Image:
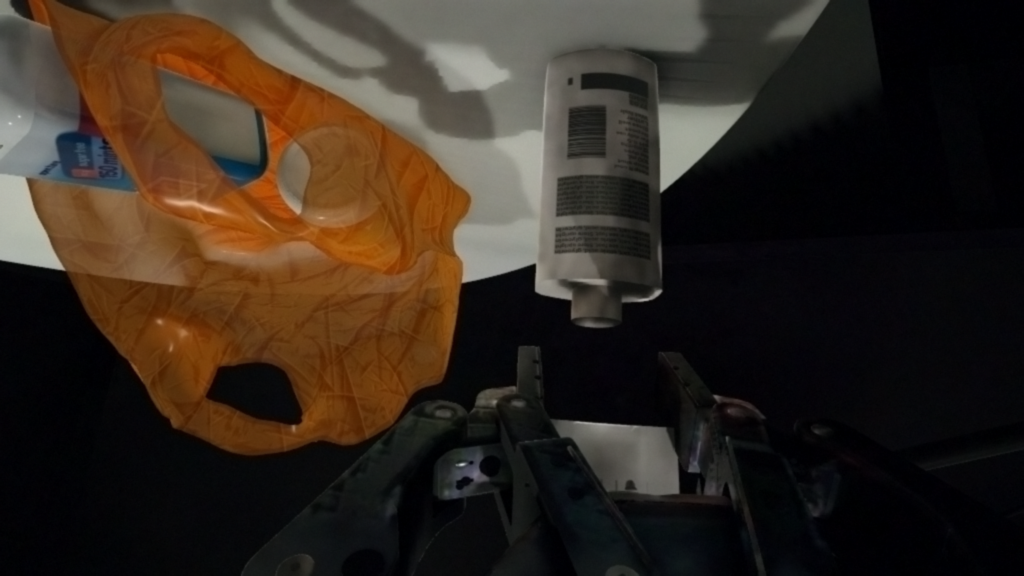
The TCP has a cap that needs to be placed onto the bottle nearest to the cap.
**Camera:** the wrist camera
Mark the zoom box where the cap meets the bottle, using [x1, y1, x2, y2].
[470, 270, 730, 530]
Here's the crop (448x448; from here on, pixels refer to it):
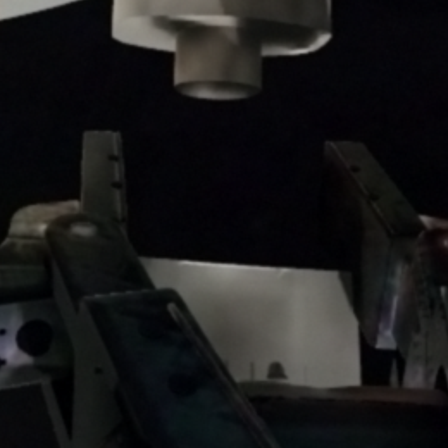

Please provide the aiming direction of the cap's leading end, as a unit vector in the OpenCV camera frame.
[0.07, -0.96, 0.27]

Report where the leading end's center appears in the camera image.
(225, 262)

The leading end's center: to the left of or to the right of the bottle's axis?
right

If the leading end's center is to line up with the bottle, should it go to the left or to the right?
left

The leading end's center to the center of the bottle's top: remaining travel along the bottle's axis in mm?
34.9 mm

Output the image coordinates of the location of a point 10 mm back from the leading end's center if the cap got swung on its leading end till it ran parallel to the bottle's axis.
(225, 319)

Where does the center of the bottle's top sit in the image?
(217, 90)

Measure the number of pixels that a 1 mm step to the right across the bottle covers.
4.8

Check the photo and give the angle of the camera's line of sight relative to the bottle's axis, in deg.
77.7

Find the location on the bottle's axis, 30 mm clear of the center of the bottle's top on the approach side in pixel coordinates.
(215, 237)

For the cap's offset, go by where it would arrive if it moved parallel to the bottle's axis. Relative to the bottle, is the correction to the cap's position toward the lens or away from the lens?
Away from the lens

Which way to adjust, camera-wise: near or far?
Far.
